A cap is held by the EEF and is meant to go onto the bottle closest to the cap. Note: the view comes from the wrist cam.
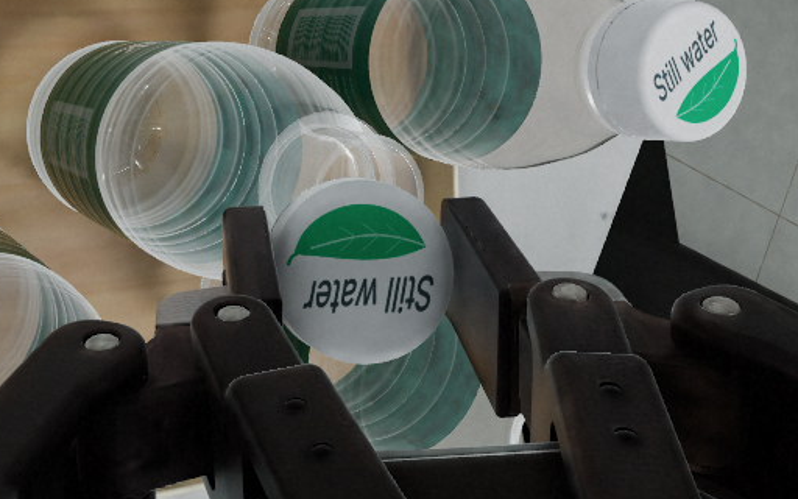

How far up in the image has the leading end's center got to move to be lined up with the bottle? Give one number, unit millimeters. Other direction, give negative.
13.2

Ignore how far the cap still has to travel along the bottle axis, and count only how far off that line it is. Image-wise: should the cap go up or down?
Up

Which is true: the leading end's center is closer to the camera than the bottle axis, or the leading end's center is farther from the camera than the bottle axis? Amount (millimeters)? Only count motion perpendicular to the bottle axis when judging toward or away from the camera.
closer, 5.9 mm

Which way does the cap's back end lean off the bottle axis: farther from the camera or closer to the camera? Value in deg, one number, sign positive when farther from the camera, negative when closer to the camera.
-23

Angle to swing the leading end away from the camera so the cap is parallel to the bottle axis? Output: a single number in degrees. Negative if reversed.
-23

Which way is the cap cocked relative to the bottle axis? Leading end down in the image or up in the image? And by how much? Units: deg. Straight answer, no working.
down, 1°
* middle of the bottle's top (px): [369, 198]
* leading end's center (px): [351, 266]
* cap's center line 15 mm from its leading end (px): [363, 271]
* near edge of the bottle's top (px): [314, 179]
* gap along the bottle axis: 11.0 mm
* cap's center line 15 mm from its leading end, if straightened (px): [393, 282]
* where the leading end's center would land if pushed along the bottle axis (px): [323, 255]
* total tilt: 23°
